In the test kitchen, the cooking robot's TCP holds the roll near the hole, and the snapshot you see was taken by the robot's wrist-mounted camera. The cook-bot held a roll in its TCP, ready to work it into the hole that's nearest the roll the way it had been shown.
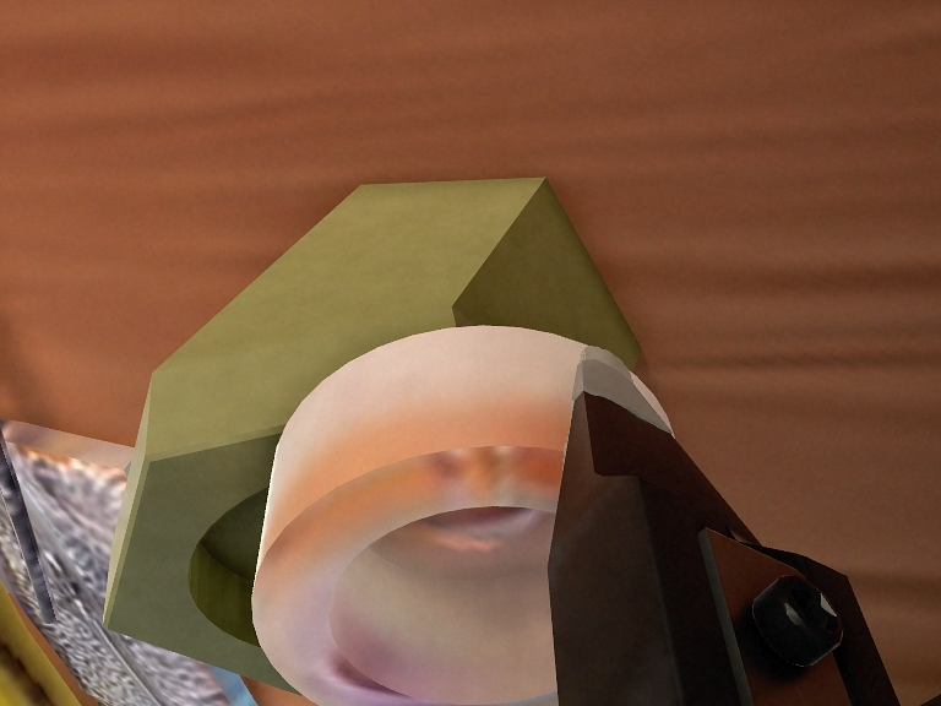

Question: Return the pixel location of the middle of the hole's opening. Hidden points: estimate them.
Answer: [369, 570]
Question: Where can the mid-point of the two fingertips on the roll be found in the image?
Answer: [481, 501]
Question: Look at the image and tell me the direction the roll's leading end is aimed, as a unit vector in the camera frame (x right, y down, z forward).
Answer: [-0.05, -0.61, 0.79]
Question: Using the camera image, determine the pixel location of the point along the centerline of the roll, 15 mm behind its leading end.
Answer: [484, 587]
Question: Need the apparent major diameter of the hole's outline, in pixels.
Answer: 354 px
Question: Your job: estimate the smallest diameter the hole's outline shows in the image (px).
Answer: 191 px
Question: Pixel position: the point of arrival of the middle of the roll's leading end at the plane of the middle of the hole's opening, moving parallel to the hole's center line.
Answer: [467, 447]
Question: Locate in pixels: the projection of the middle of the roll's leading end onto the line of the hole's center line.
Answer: [373, 611]
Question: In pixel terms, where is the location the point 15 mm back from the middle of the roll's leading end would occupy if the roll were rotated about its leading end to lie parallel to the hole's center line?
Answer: [499, 597]
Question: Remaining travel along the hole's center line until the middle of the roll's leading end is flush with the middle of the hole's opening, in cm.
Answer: 0.67 cm
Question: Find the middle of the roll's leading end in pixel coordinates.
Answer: [476, 489]
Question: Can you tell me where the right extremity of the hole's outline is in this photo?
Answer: [540, 540]
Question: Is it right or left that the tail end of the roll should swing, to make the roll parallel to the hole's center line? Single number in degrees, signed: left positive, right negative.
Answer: -6
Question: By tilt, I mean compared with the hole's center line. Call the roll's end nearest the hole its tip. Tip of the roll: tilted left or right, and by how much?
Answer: Right by 6°
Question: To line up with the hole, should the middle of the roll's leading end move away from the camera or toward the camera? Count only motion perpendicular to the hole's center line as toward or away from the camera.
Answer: Away
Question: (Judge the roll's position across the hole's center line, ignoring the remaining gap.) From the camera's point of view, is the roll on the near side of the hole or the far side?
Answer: The near side.
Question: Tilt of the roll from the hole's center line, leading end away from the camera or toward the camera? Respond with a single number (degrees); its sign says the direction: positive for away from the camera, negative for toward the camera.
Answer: 8
